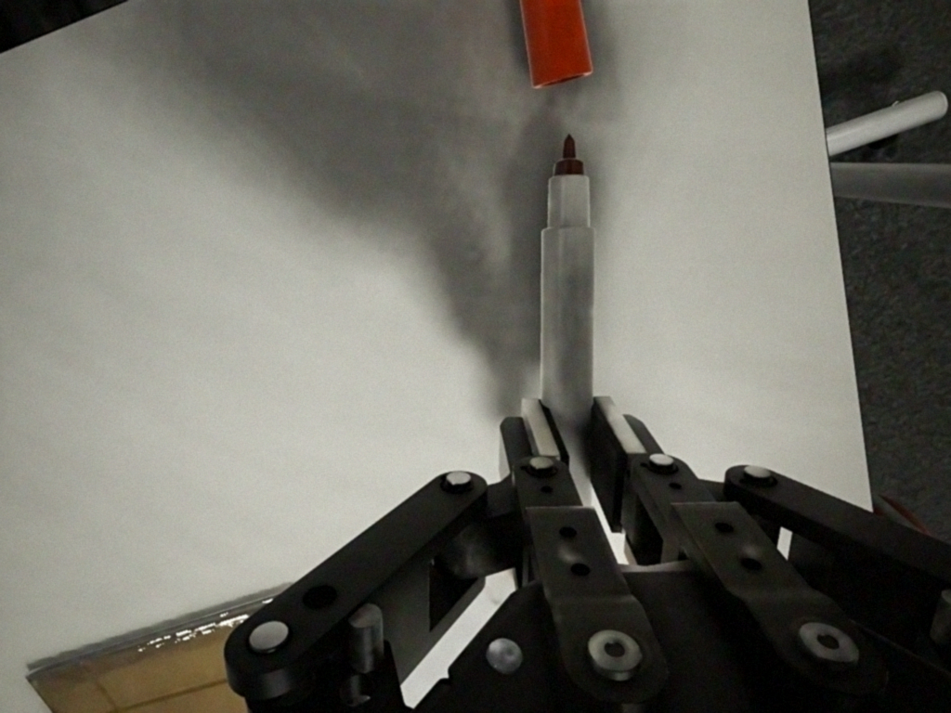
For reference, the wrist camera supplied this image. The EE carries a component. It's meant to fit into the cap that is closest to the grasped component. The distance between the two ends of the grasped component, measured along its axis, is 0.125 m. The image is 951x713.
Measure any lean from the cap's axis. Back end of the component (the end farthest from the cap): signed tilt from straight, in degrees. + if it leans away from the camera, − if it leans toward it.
-15°
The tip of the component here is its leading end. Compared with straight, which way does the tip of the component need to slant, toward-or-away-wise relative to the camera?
Toward the camera
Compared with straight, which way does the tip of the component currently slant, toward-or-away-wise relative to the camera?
Away from the camera
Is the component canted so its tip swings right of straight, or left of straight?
Right
